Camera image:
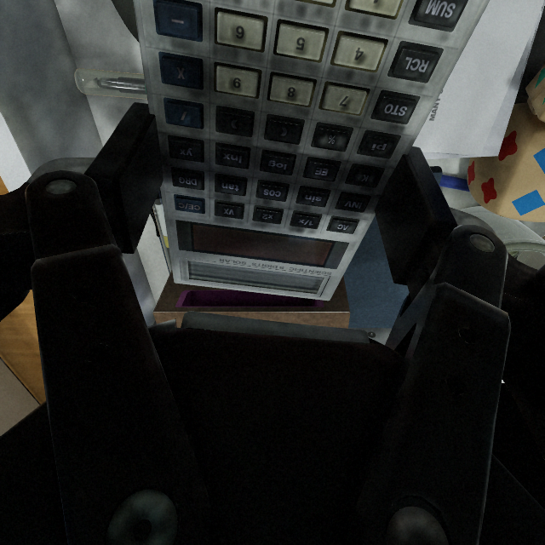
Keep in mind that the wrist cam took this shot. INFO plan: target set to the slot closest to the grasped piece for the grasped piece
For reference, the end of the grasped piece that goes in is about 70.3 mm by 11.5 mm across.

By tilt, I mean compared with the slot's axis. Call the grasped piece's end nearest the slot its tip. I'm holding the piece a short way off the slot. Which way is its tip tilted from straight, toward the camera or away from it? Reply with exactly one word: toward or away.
away
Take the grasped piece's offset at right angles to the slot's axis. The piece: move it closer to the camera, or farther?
Farther
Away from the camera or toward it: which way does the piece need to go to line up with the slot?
away
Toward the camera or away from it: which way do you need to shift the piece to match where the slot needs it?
Away
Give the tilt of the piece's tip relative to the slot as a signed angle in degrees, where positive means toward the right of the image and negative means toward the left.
-9°
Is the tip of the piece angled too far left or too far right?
Too far left
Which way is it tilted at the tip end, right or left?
left
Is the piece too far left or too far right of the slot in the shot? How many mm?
Right, 3 mm
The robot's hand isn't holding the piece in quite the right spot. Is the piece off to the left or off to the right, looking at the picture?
It's off to the right.
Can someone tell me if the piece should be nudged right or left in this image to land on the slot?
It should be nudged left.
